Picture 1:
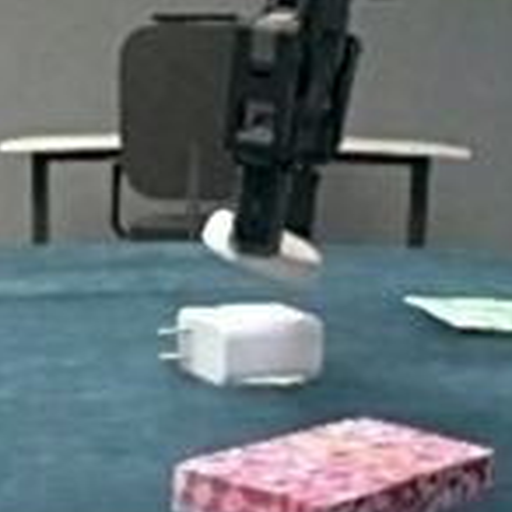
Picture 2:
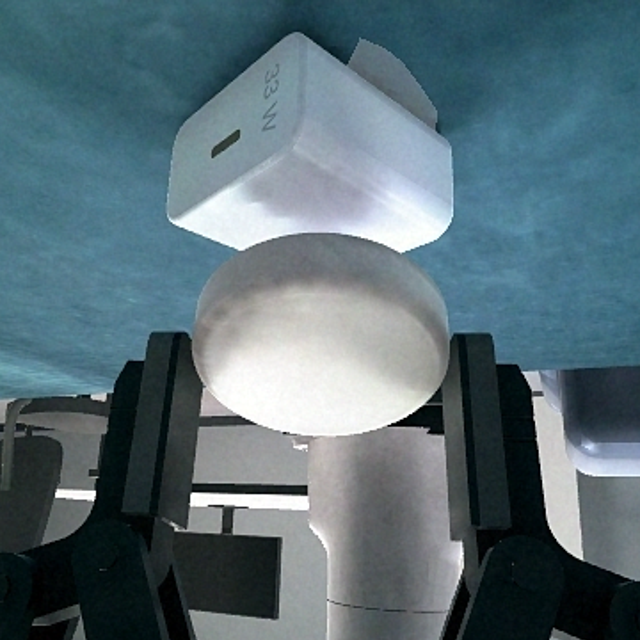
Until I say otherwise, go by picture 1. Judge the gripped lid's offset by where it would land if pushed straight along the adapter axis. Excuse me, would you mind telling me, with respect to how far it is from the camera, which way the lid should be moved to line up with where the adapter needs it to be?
Farther from the camera
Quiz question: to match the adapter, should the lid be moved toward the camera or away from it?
Away from it
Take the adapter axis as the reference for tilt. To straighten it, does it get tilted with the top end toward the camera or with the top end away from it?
Top away
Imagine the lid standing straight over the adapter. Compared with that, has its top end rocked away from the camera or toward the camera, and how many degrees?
Toward the camera, 7 degrees.
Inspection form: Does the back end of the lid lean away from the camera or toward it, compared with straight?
The back end leans 7° toward the camera.
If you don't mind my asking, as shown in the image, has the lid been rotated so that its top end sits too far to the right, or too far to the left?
Its top end sits 23° too far to the right.
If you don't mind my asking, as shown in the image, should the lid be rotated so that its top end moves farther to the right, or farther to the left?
Its top end should move 23° farther to the left.
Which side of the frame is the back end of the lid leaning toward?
Right
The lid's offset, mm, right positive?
4 mm
